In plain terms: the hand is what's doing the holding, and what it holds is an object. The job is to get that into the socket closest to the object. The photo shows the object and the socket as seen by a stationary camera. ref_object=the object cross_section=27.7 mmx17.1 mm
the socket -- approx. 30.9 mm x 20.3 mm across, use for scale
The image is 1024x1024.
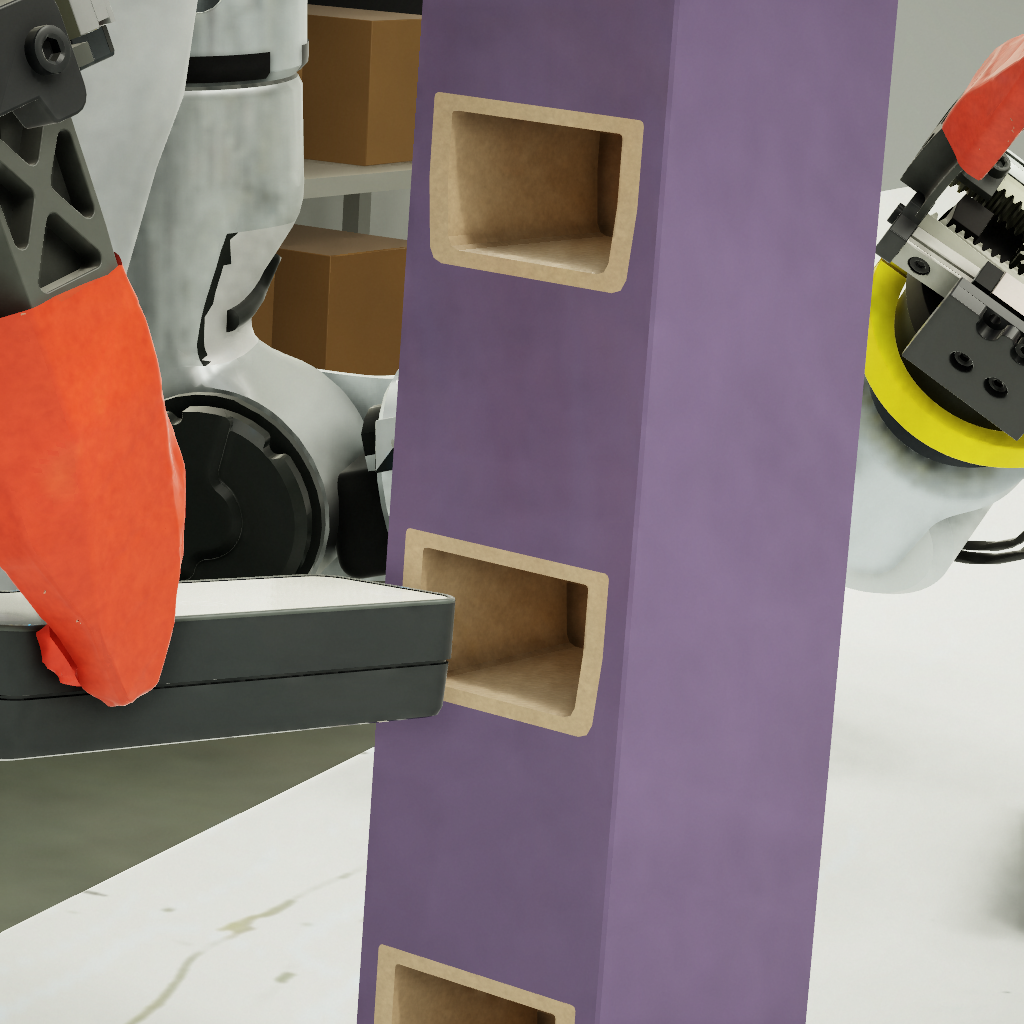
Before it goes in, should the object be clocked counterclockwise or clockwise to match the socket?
clockwise

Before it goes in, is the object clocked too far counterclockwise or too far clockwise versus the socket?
counterclockwise

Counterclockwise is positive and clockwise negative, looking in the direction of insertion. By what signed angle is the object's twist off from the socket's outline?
+4°

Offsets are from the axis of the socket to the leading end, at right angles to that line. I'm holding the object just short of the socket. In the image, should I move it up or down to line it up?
down

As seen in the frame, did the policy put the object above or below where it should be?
Above

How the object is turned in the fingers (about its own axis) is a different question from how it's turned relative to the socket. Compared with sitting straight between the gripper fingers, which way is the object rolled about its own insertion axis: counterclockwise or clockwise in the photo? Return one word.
clockwise

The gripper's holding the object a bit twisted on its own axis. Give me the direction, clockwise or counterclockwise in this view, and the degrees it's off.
Clockwise, 10°

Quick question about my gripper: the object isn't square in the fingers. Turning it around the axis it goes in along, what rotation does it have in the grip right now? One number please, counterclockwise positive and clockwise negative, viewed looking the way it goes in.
-10°

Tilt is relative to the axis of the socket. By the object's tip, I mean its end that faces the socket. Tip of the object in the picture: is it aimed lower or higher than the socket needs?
lower

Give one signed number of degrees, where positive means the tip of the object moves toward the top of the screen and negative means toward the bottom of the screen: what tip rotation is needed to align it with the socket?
5
